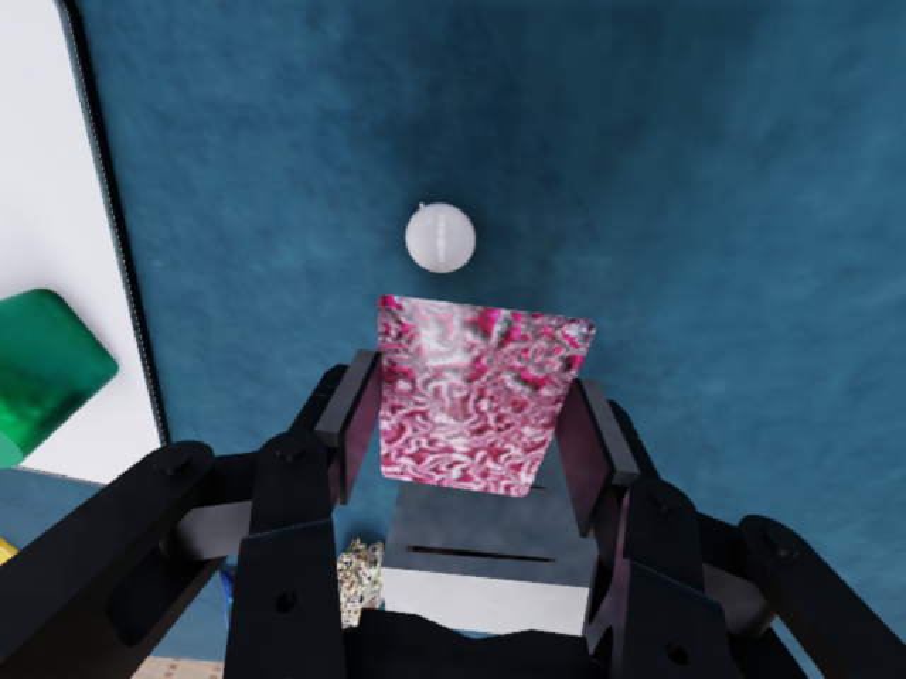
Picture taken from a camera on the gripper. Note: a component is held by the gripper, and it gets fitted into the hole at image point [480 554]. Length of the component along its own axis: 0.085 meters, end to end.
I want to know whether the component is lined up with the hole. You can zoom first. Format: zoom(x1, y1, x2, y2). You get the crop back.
zoom(220, 190, 650, 620)
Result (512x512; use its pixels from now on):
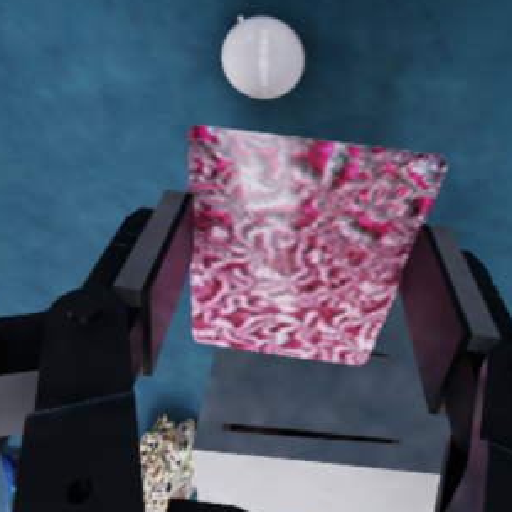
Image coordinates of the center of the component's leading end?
[278, 354]
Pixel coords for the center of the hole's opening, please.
[310, 434]
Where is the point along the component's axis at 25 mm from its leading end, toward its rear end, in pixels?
[287, 308]
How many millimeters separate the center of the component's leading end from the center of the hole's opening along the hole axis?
34.1 mm
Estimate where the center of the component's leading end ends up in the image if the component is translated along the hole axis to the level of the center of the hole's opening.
[276, 415]
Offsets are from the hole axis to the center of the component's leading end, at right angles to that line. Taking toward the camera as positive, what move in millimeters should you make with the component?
6.0 mm
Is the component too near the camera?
No
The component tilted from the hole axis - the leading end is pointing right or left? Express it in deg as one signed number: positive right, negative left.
-5.6
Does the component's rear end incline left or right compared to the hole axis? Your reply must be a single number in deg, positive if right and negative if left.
5.6
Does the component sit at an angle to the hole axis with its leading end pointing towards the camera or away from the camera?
away
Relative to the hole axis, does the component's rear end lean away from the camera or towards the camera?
towards
